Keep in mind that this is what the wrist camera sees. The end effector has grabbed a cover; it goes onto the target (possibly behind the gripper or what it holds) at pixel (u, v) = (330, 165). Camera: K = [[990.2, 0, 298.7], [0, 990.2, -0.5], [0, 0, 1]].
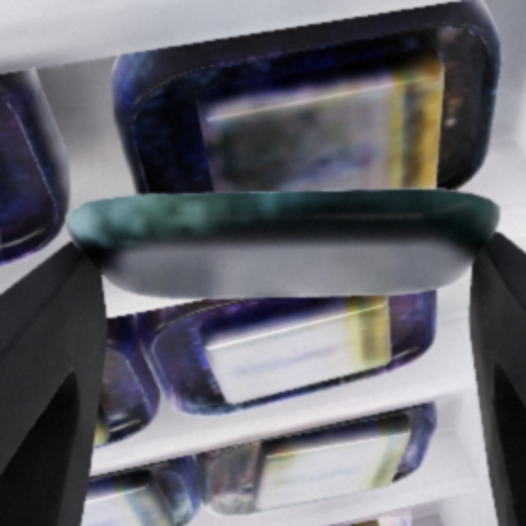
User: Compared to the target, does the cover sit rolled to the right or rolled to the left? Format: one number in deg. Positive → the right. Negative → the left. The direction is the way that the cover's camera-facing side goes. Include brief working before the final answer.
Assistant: Across its leading end, its midline runs from (84, 241) to (486, 232)
Matched to the target, that would run from (84, 241) to (486, 232)
So it's rolled about 0°
=> 0
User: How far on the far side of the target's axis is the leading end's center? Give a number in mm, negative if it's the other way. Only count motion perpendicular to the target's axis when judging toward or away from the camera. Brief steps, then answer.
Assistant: Leading end at (285, 237), target at (330, 165)
Gap along the axis ≈ 9.4 mm
Pushed straight on, it lands at (269, 171)
Its miss has a component of 10.0 px nearer to the camera
Scale that way ≈ 4.76 px/mm
Offset = 10.0 / 4.76 = 2.1 mm
=> -2.1
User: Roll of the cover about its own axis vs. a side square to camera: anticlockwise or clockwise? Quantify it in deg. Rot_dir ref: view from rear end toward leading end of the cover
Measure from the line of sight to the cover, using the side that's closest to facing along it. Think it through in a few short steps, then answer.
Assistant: Across its leading end, its midline runs from (84, 241) to (486, 232)
Square to the camera, that would run from (83, 240) to (485, 233)
So it's rolled about 1° anticlockwise
=> anticlockwise, 1 degree
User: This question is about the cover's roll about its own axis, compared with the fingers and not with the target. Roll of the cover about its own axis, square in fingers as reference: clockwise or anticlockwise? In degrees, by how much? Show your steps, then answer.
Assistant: Across its leading end, its midline runs from (84, 241) to (486, 232)
Square in the fingers, that would run from (84, 241) to (486, 232)
So it's rolled about 0°
=> 0 degrees
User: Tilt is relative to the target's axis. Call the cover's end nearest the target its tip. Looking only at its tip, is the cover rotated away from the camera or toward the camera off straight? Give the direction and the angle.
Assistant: Toward the camera, 18°
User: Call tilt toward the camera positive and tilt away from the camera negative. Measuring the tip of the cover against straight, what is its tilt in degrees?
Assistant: +18°
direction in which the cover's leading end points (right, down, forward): [-0.02, -0.89, 0.45]
